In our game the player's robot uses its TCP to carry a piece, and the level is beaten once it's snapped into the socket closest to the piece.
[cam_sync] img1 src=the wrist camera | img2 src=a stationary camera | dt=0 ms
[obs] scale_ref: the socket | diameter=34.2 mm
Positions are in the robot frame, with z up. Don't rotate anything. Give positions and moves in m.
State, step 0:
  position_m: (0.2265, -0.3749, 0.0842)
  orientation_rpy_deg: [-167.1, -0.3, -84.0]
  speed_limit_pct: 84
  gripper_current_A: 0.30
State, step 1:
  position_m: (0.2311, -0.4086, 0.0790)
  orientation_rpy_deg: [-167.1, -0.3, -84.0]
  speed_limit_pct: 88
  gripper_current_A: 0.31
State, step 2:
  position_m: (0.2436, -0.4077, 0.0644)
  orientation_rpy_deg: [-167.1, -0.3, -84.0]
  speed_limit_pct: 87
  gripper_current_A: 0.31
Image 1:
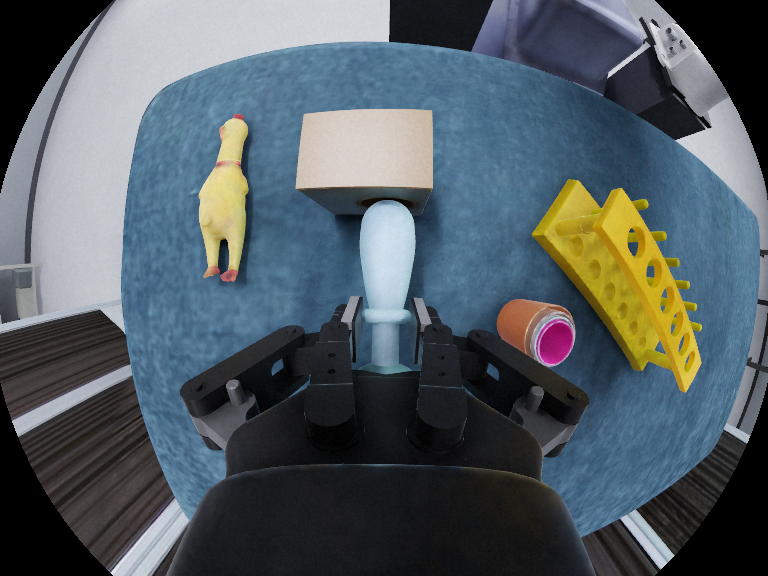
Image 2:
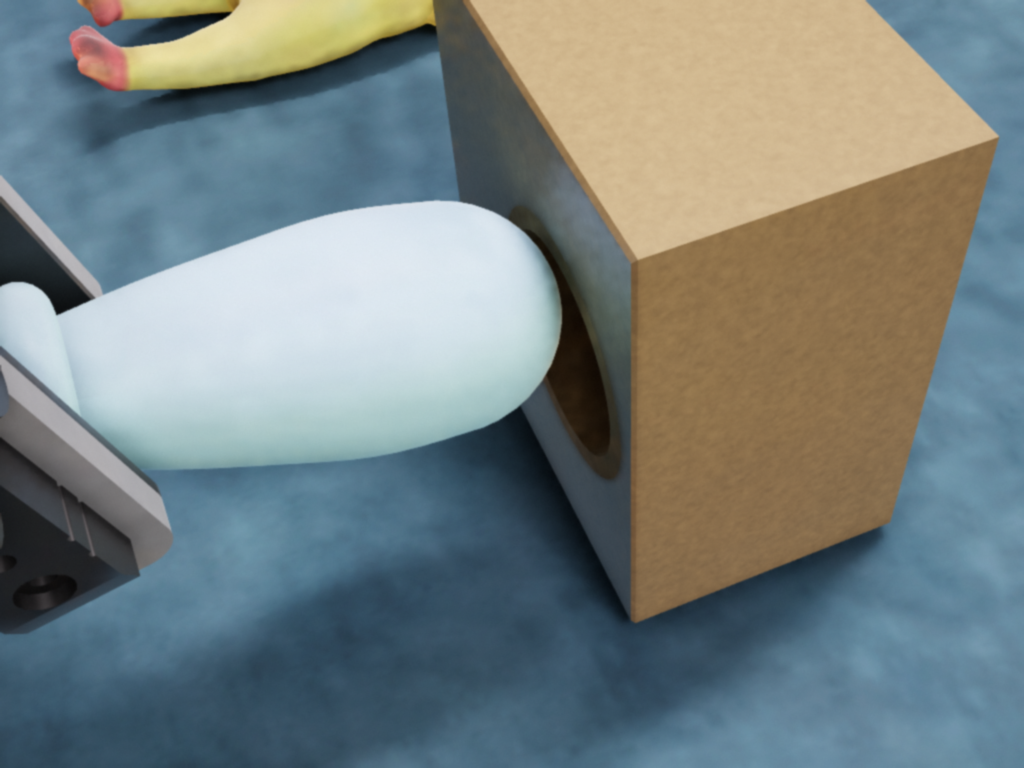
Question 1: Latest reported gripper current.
0.31 A

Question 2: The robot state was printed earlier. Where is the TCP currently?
(0.2436, -0.4077, 0.0644)

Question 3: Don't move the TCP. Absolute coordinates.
(0.2436, -0.4077, 0.0644)
